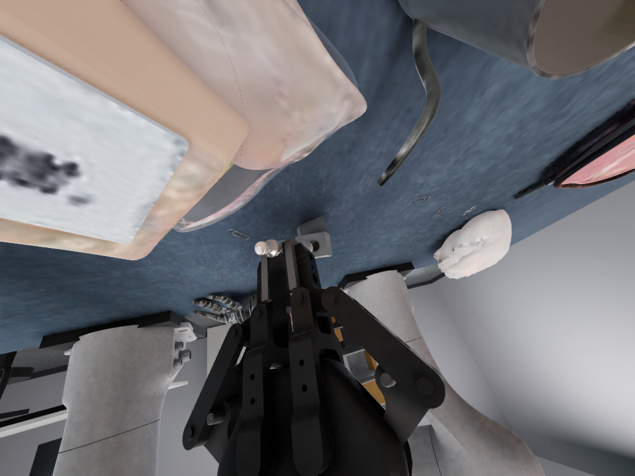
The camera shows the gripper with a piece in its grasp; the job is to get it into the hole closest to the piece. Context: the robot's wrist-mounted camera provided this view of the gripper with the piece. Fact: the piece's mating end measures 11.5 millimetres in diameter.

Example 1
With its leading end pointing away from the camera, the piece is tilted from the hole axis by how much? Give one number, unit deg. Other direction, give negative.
0
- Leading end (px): (307, 247)
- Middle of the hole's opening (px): (313, 245)
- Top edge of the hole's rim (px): (314, 239)
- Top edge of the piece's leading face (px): (308, 241)
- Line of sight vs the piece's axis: 20 degrees
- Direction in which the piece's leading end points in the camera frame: [0.30, 0.04, 0.95]

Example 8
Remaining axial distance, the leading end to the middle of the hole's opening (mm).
Can't tell exactly from this far: about 2 to 24 mm. A closer look would help.
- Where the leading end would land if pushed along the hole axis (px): (311, 248)
